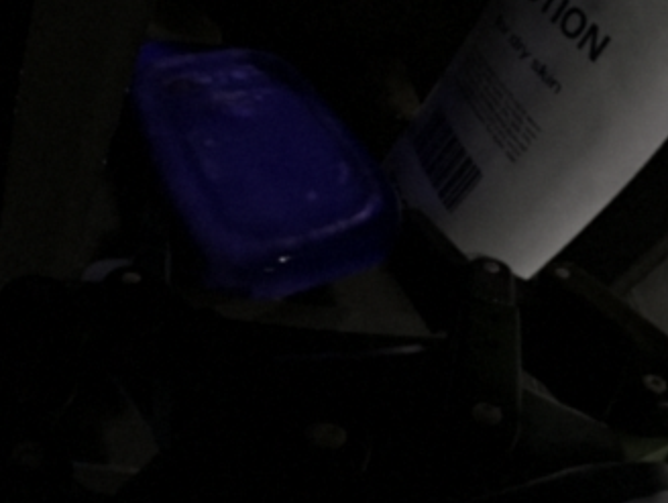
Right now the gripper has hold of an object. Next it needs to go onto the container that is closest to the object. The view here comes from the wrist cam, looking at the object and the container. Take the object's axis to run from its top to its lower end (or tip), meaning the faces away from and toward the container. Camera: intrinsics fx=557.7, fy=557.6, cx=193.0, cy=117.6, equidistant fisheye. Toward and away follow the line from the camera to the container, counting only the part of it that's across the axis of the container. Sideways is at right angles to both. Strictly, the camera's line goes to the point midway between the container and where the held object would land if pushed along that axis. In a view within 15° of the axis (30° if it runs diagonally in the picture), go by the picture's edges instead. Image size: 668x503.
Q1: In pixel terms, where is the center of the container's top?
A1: (239, 126)
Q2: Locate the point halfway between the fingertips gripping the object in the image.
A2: (279, 226)
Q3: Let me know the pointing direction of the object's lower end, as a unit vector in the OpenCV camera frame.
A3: [-0.03, 0.79, 0.61]
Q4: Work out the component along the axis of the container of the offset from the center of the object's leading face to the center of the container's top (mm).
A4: 15
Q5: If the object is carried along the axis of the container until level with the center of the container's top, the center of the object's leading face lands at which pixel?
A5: (232, 184)
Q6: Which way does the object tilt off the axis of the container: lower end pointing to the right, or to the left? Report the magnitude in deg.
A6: 16 deg right
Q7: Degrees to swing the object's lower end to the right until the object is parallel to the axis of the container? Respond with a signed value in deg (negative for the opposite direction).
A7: -16
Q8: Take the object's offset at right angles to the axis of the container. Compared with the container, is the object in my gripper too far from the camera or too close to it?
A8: It's too close to the camera.
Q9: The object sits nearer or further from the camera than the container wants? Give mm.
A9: Nearer, 31 mm.
